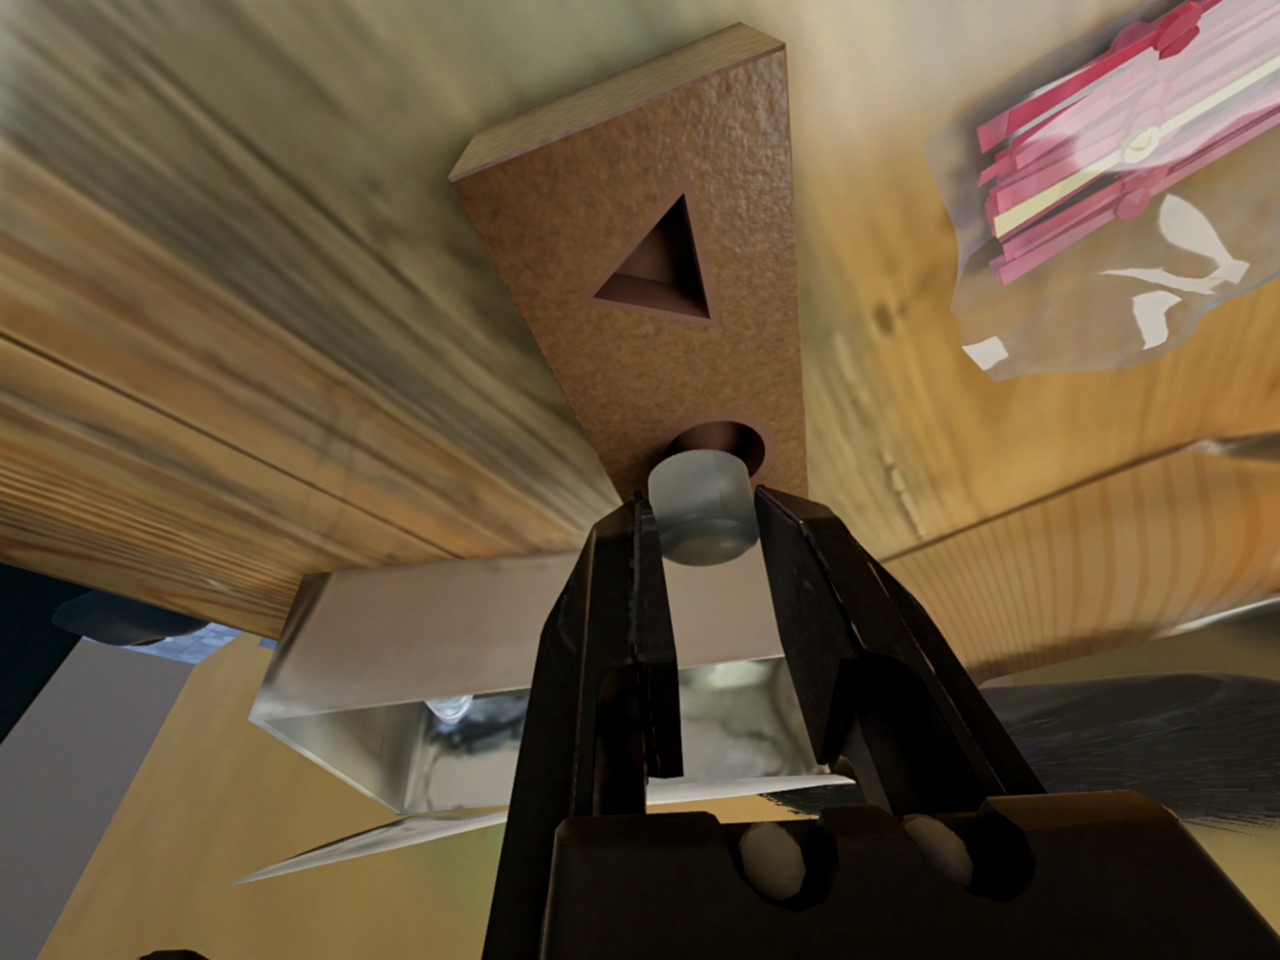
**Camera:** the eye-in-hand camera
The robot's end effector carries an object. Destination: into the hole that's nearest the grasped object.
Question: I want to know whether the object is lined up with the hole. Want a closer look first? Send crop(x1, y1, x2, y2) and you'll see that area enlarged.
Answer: crop(560, 370, 830, 640)
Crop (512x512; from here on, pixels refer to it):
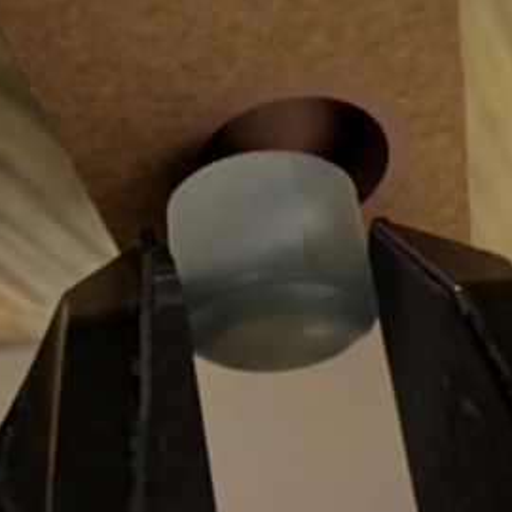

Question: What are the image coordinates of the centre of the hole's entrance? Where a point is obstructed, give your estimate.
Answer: (290, 171)

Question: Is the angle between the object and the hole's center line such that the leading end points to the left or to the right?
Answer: right

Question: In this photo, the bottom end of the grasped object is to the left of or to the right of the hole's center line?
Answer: left

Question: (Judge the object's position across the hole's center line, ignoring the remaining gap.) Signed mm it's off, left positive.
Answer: 4.2 mm

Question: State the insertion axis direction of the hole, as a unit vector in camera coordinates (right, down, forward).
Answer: [-0.07, -0.74, 0.67]

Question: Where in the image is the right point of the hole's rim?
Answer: (389, 149)

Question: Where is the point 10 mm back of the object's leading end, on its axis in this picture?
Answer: (269, 279)

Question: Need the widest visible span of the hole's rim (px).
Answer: 200

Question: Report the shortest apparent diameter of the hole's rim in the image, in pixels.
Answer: 134

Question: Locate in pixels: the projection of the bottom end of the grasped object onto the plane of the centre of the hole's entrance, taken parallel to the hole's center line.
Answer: (255, 179)

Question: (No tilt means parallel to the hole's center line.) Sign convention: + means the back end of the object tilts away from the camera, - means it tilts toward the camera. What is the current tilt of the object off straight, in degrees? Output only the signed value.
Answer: +8

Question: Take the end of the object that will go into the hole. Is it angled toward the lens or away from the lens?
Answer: Toward the lens

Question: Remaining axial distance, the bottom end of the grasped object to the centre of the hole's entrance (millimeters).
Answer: 4.0 mm

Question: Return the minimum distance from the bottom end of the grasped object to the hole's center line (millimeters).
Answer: 4.2
